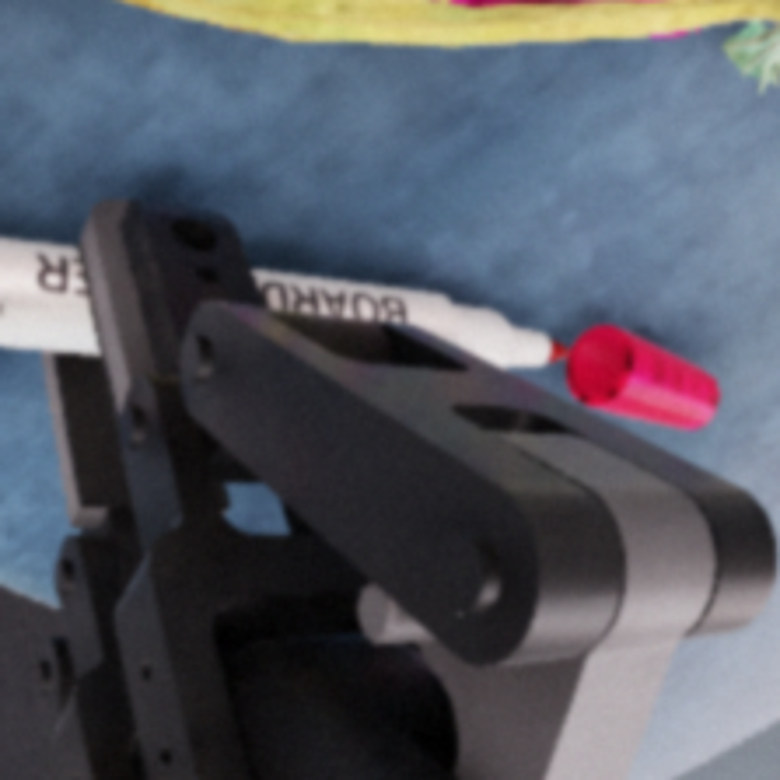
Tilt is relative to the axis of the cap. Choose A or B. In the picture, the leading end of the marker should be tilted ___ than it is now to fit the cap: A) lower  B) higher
A
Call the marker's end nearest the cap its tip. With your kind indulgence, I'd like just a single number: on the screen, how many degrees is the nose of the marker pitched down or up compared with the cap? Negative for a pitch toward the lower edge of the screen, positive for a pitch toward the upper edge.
+10°
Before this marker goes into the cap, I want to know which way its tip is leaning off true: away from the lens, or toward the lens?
Toward the lens
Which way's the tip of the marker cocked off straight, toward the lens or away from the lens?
Toward
